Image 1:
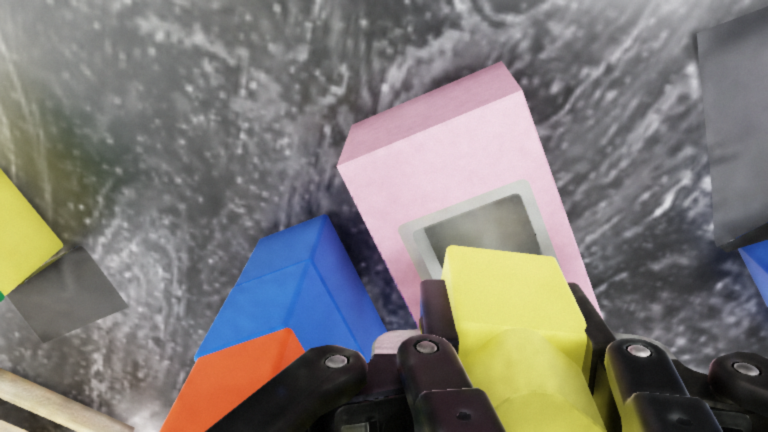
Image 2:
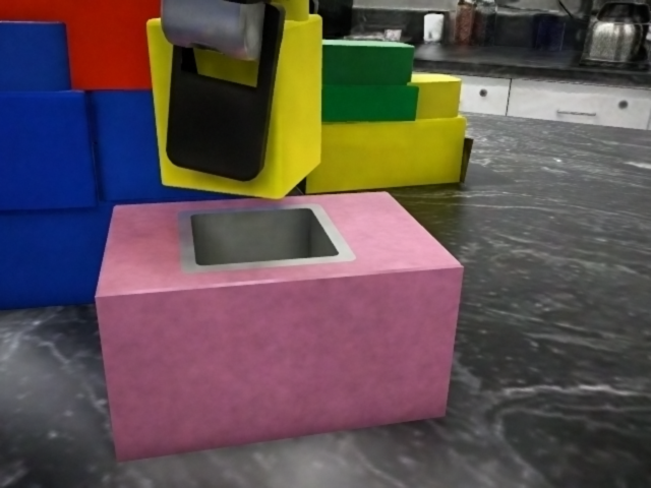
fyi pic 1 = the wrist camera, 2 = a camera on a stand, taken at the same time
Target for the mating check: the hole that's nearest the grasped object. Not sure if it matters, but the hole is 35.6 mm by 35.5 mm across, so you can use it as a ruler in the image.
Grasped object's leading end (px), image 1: (491, 297)
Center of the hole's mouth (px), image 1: (483, 259)
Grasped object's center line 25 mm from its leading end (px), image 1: (505, 350)
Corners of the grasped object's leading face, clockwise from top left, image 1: (447, 244), (557, 256), (532, 346), (430, 335)
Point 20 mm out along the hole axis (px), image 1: (490, 292)
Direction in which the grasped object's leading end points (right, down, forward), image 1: [0.02, -0.43, 0.90]
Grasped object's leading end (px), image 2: (245, 172)
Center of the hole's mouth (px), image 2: (260, 233)
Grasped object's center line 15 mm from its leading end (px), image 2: (243, 115)
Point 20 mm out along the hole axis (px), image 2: (259, 161)
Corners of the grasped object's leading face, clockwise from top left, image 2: (159, 185), (217, 150), (322, 161), (280, 200)
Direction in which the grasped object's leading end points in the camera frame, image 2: [-0.01, 0.91, 0.42]
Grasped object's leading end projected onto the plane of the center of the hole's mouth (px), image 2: (247, 233)
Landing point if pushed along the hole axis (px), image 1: (485, 268)

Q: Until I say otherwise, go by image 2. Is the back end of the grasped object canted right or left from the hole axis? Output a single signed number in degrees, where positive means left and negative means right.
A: 1

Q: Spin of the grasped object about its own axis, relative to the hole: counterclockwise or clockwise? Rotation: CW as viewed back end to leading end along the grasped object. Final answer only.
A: Clockwise

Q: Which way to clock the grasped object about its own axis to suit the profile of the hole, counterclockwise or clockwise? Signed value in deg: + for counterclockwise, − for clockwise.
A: 31

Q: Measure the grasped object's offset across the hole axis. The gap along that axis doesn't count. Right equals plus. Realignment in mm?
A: 3.5 mm

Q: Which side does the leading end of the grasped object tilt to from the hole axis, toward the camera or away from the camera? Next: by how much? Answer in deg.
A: 1° away
